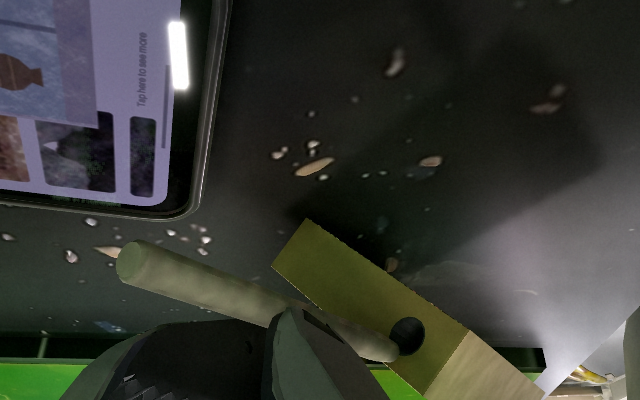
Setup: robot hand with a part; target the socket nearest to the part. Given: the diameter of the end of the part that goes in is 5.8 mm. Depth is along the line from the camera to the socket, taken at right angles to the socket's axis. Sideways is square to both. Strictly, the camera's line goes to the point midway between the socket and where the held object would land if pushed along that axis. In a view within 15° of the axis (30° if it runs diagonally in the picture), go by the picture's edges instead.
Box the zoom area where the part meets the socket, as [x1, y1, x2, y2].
[330, 260, 470, 400]
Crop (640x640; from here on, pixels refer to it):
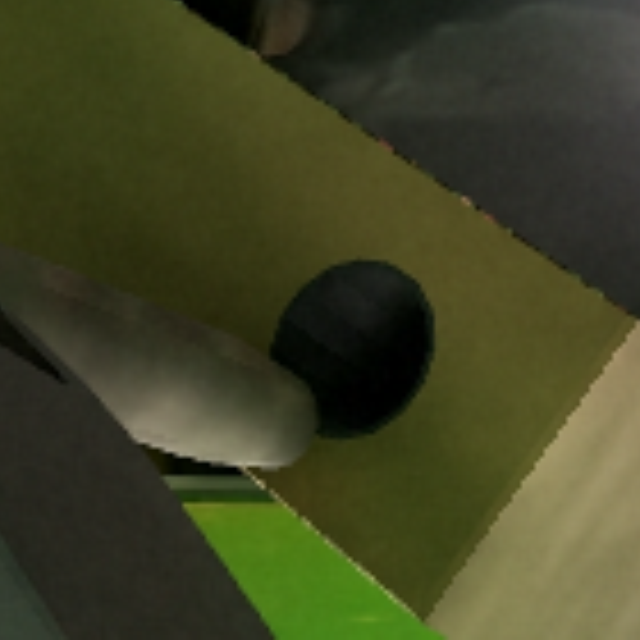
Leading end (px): (296, 426)
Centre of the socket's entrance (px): (351, 348)
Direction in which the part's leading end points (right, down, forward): [0.57, 0.35, 0.75]
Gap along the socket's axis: 1 mm
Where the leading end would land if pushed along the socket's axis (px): (305, 432)
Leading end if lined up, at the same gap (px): (342, 341)
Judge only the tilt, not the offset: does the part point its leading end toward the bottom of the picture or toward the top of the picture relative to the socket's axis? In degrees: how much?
7° up
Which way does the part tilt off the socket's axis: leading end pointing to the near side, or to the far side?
Far side
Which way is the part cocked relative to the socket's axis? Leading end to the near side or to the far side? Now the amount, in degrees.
6° to the far side
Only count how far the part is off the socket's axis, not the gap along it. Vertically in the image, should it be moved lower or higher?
Higher
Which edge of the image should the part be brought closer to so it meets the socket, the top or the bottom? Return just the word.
top
